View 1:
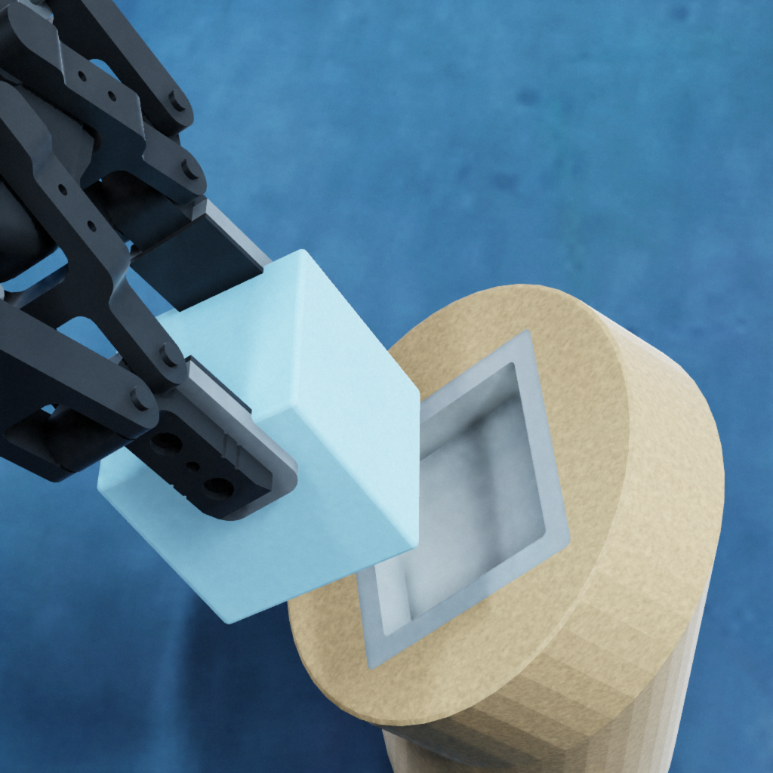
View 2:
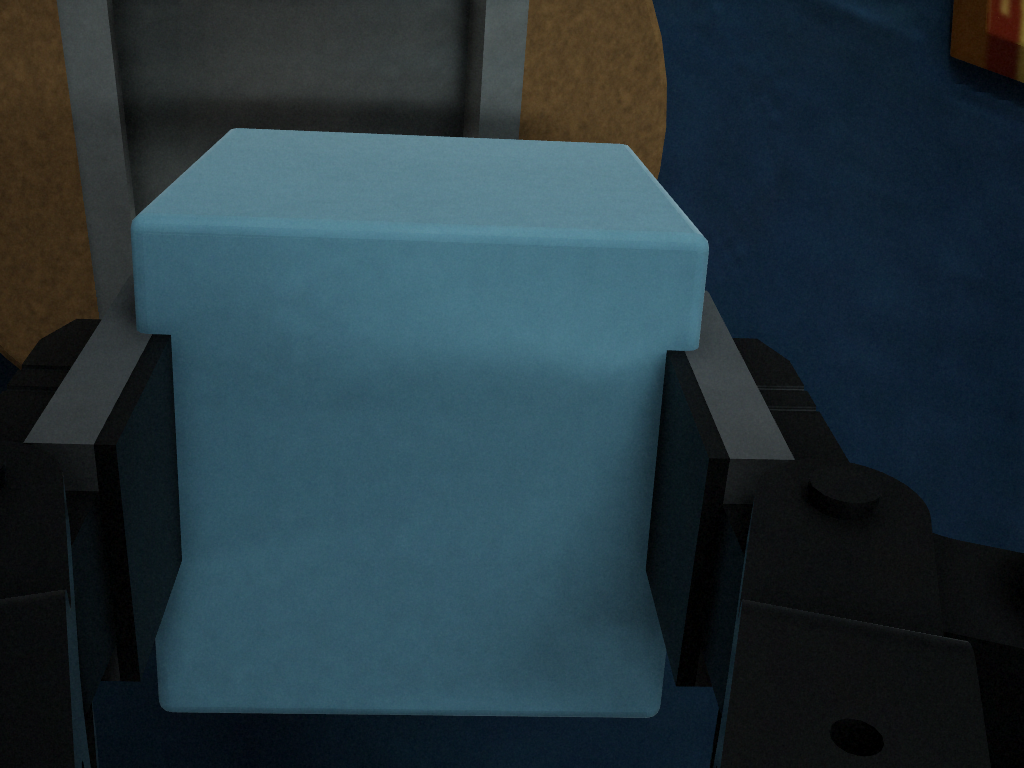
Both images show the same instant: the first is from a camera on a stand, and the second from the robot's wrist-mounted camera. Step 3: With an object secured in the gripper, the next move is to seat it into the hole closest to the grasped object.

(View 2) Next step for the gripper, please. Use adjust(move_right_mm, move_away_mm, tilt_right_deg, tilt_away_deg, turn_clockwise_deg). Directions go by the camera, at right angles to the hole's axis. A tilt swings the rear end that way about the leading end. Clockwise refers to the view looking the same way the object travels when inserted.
adjust(-9.5, -12.1, 7, 16, -1)
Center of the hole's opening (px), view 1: (449, 498)
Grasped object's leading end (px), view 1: (325, 507)
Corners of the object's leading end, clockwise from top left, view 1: (239, 470), (422, 390), (420, 548), (226, 628)
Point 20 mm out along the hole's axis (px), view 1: (390, 466)
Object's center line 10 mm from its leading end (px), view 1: (301, 480)
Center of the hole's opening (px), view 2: (307, 160)
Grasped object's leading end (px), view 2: (426, 327)
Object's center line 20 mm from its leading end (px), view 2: (423, 380)
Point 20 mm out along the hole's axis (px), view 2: (321, 221)
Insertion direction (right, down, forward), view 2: [-0.23, -0.55, 0.80]
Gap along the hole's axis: 33.2 mm
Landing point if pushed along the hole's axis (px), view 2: (389, 215)
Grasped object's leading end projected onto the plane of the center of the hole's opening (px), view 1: (427, 559)
